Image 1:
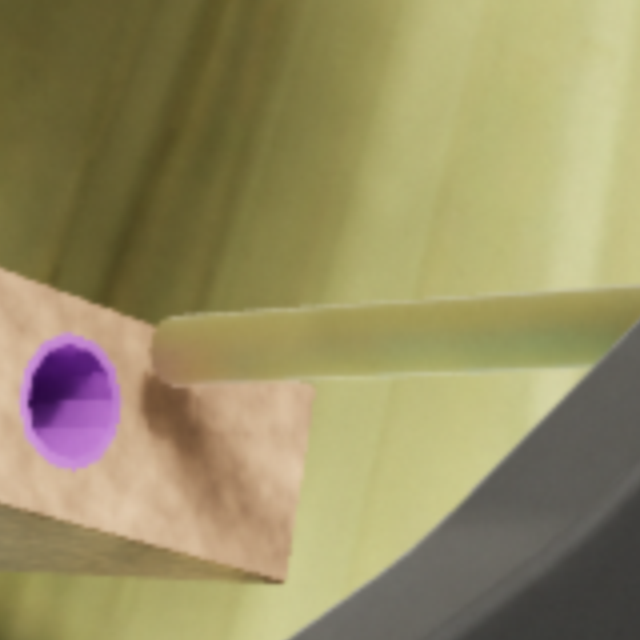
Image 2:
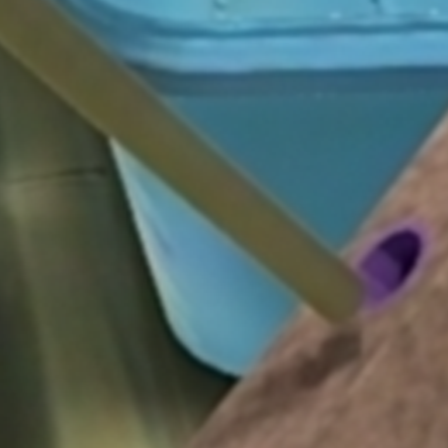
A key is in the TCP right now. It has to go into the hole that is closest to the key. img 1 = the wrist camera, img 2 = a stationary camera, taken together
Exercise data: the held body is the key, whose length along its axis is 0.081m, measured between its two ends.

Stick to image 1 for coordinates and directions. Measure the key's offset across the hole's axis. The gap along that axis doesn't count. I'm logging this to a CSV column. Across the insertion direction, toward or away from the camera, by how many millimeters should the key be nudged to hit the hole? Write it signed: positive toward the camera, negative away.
5.5
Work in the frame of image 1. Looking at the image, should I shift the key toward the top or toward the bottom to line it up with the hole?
Shift it toward the bottom of the image.
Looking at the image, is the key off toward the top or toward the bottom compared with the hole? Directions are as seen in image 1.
It's off toward the top of the image.
